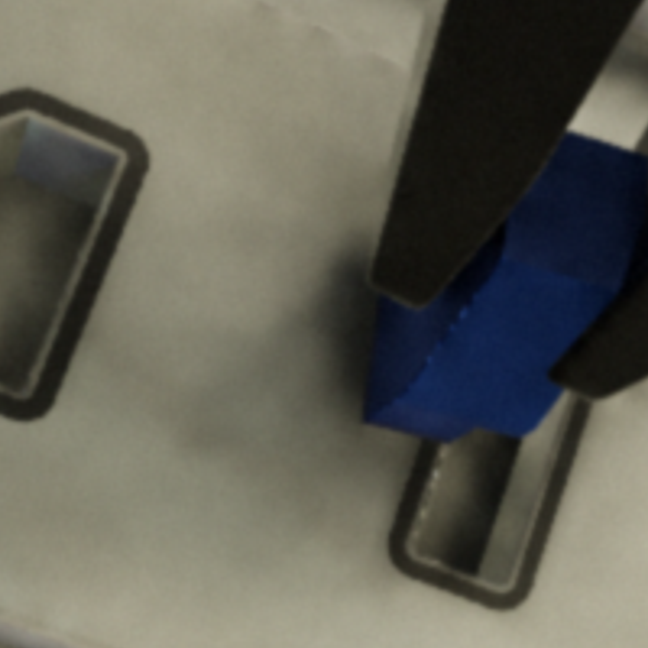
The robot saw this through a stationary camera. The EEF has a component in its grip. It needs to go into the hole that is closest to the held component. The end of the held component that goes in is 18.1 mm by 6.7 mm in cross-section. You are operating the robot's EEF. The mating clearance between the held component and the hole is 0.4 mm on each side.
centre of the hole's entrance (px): (499, 448)
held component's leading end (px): (420, 314)
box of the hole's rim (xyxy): [409, 311, 584, 588]
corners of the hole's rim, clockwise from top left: (492, 311), (584, 351), (506, 588), (409, 551)
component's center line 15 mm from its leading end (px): (507, 254)
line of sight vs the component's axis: 27.7 deg
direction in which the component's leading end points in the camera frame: [-0.52, 0.15, 0.84]
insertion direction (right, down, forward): [-0.40, 0.16, 0.90]
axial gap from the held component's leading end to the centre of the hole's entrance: 3.0 mm
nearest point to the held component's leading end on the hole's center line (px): (511, 439)
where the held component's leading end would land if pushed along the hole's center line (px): (410, 325)
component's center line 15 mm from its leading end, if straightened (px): (479, 251)
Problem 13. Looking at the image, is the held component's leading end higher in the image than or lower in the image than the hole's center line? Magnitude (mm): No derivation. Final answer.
8.6 mm higher
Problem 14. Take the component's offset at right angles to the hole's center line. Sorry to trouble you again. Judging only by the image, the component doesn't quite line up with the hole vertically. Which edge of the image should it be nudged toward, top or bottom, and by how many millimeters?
Bottom, 8.6 mm
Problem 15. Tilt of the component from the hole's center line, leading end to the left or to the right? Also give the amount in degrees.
7.7 deg left
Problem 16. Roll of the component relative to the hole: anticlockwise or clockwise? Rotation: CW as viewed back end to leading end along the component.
anticlockwise
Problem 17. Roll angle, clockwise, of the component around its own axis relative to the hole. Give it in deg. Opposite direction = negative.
-11.2
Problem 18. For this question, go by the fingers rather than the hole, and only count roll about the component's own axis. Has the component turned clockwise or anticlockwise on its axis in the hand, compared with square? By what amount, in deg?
12.4 deg anticlockwise
